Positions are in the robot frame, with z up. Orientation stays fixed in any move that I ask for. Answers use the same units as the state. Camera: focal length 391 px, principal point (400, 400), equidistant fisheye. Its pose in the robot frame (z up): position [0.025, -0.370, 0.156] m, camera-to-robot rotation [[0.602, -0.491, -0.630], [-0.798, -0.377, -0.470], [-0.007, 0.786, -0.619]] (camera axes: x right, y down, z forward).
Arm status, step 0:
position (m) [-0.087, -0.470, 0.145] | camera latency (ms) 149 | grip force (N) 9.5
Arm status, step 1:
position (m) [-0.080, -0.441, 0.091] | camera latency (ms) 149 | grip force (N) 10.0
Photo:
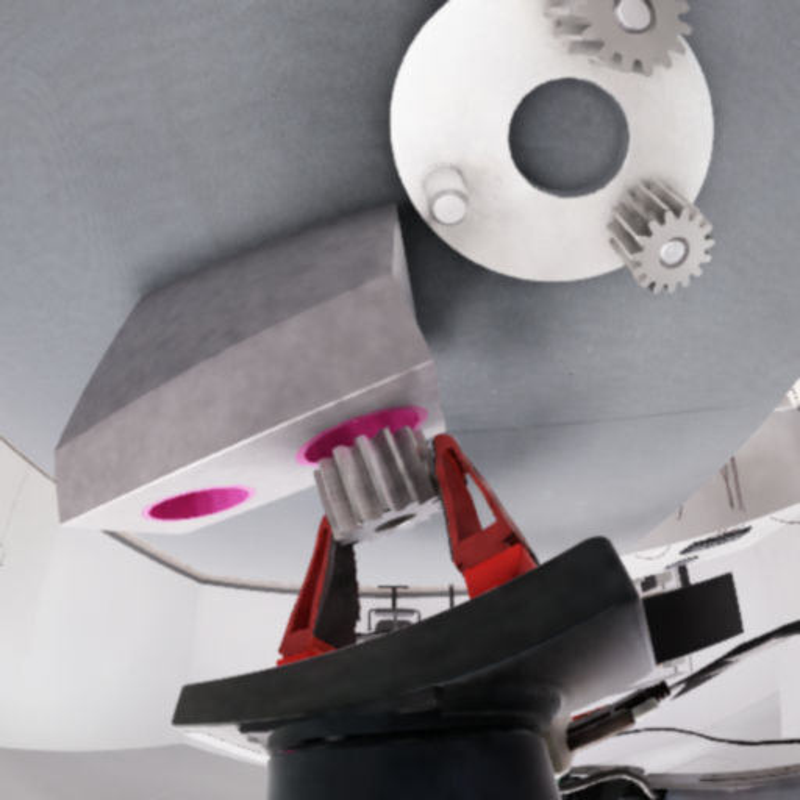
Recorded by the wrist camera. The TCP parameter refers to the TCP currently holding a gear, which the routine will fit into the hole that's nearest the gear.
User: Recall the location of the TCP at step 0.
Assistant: [-0.087, -0.470, 0.145]

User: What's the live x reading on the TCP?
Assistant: -0.080

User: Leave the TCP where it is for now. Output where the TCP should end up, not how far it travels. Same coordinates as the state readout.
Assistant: [-0.080, -0.441, 0.091]
